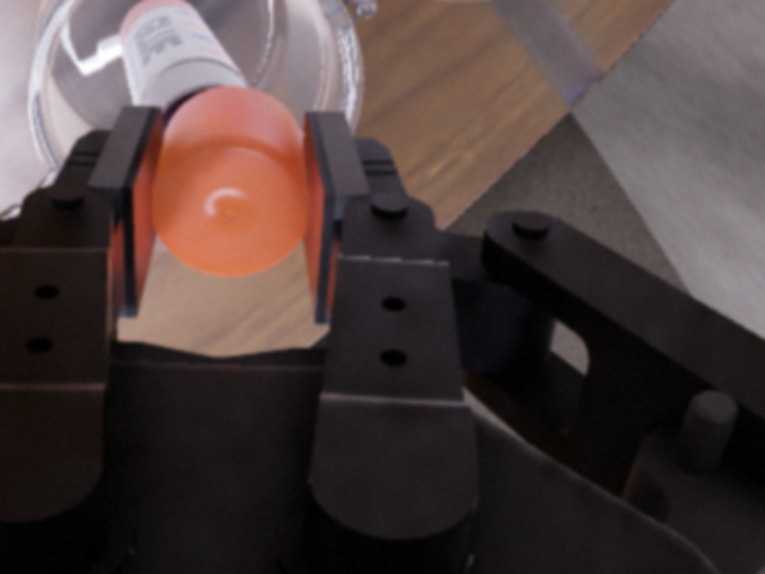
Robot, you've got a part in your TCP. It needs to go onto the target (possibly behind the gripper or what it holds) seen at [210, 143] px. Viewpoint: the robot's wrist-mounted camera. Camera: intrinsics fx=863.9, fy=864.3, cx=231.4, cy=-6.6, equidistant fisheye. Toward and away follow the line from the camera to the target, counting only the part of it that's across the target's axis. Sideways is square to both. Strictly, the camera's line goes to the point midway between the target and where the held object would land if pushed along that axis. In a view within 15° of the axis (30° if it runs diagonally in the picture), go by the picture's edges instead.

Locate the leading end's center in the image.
(233, 151)
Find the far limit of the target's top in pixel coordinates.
(235, 193)
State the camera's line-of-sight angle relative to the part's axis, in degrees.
24.1
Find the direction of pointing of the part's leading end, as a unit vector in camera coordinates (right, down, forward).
[0.02, -0.23, 0.97]
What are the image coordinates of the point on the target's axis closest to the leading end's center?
(218, 160)
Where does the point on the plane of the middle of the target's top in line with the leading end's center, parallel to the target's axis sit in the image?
(224, 135)
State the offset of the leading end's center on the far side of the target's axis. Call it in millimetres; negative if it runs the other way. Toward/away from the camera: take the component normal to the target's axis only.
-0.2
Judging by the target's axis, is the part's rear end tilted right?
No
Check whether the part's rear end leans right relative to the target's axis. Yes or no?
No
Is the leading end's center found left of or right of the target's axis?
Right
